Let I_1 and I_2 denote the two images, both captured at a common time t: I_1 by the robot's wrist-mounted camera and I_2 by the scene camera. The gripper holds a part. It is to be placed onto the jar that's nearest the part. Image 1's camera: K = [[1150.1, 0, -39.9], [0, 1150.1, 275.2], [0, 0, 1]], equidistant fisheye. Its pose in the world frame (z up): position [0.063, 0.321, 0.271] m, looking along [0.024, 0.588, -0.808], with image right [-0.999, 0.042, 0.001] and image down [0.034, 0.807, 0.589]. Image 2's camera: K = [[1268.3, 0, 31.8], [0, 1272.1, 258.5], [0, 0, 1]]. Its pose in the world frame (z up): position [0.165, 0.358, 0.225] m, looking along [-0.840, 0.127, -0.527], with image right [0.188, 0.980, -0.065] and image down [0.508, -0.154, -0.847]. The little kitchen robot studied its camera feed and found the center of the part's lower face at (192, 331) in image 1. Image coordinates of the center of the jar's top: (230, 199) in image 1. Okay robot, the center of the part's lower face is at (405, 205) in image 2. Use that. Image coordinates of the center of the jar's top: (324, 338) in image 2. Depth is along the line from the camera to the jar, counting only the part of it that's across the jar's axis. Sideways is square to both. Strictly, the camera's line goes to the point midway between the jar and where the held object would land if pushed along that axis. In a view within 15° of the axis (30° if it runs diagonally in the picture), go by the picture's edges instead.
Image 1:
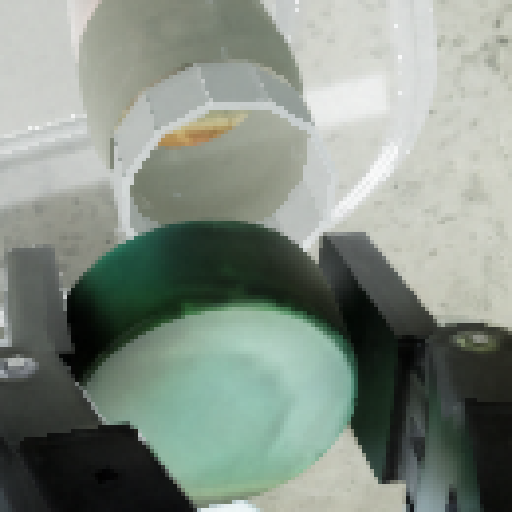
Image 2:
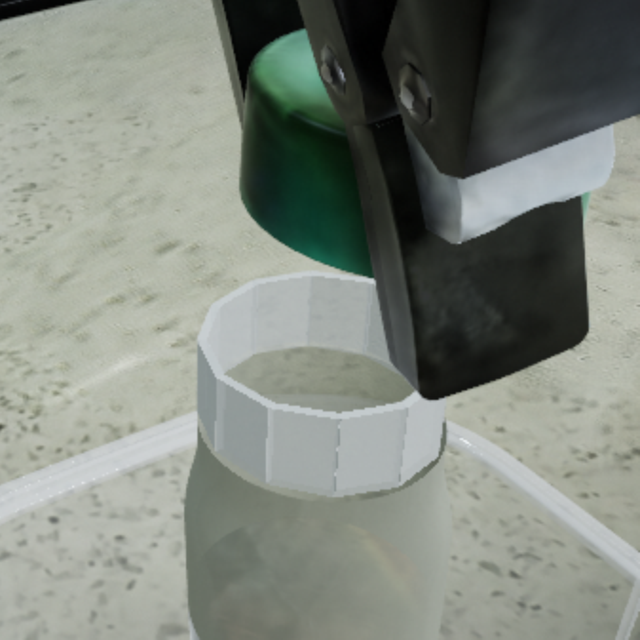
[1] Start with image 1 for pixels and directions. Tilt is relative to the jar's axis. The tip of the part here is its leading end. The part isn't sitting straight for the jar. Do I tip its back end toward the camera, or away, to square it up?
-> Toward
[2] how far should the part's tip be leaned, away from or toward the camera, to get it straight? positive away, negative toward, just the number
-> +3°
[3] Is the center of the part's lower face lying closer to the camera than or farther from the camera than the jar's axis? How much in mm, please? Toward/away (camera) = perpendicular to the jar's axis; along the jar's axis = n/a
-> Farther, 2 mm
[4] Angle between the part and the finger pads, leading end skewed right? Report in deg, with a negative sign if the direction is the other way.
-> 0
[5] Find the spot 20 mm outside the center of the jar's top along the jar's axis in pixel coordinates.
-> (256, 271)
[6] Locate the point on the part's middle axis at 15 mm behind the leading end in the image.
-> (209, 404)
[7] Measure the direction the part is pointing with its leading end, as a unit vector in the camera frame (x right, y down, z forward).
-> [-0.01, -0.63, 0.78]
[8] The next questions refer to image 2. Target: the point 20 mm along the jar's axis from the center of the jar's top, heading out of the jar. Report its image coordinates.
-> (332, 220)
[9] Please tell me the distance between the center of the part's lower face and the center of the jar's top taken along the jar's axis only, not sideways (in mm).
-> 27 mm
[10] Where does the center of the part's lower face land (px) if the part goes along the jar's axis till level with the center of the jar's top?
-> (388, 375)
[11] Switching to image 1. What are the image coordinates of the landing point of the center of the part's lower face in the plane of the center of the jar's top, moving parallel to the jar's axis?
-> (165, 227)
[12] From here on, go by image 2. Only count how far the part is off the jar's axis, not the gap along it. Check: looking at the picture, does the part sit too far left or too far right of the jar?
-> Too far right
